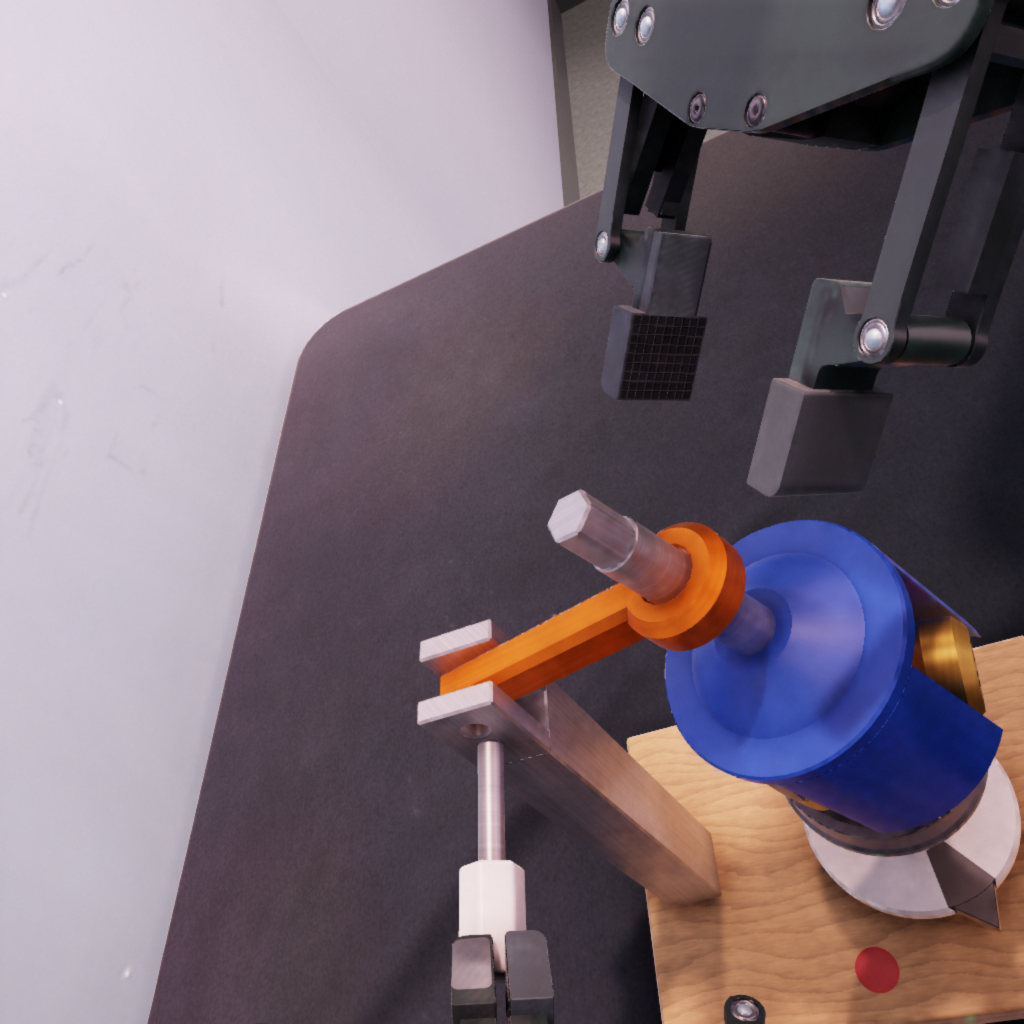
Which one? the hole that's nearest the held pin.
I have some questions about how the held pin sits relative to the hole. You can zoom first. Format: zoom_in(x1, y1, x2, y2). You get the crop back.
zoom_in(390, 650, 580, 840)
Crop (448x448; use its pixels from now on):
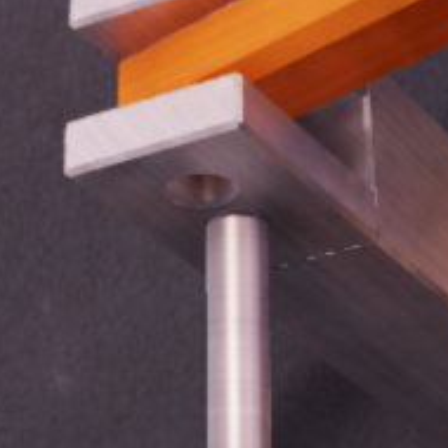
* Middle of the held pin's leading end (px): (236,218)
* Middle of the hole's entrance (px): (201,189)
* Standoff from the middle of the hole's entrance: 1 mm
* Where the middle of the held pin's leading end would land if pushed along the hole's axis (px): (236,207)

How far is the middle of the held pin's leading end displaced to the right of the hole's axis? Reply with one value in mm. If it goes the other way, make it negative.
+3

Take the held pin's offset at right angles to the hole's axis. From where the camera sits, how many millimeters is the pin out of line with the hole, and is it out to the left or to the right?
3 mm, to the right

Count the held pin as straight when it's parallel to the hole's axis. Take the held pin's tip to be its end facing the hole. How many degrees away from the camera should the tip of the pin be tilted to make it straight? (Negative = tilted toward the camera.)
4°

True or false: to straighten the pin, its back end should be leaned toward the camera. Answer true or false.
true

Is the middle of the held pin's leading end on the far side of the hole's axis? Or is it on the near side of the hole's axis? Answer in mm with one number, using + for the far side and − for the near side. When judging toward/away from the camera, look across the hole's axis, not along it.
+4

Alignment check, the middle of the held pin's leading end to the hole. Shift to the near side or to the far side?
Near side
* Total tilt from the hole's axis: 4°
